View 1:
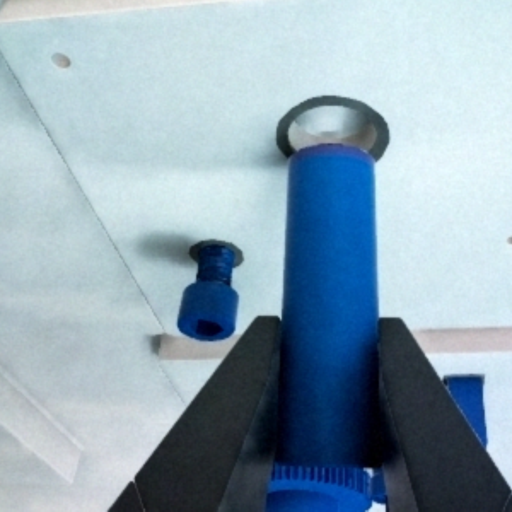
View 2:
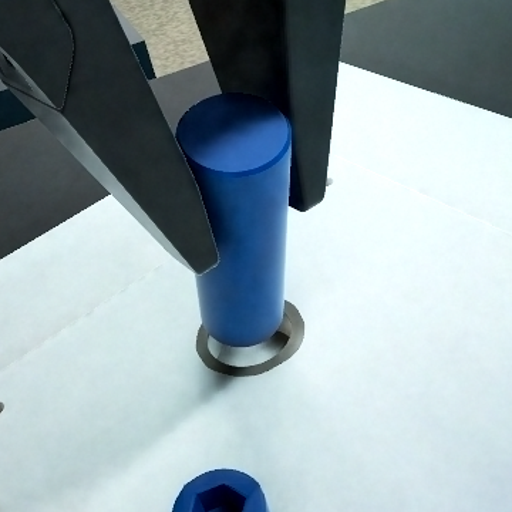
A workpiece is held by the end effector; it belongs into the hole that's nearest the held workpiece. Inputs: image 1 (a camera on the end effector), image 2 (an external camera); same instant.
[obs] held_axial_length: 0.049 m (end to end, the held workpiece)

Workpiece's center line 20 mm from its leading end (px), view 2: (239, 252)
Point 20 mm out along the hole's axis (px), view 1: (331, 223)
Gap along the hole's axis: 6.0 mm
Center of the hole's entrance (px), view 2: (249, 332)
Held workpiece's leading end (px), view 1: (331, 160)

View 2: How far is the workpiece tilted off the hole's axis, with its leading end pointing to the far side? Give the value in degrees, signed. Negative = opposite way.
+17
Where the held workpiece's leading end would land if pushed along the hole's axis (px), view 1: (331, 137)
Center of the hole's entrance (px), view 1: (332, 137)
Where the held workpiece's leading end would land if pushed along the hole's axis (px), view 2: (248, 332)
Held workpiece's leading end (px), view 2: (241, 311)
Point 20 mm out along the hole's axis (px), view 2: (227, 258)

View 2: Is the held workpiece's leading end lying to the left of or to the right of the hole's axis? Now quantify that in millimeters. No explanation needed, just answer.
Left, 0.2 mm

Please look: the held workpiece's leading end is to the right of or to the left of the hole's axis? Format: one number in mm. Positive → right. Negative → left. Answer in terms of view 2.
-0.2

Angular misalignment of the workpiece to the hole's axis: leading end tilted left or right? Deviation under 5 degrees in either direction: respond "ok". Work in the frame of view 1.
ok

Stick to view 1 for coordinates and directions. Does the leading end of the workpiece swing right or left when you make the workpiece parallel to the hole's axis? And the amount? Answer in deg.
0 degrees

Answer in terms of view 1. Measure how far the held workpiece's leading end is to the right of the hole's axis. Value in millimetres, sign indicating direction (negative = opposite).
-0.1
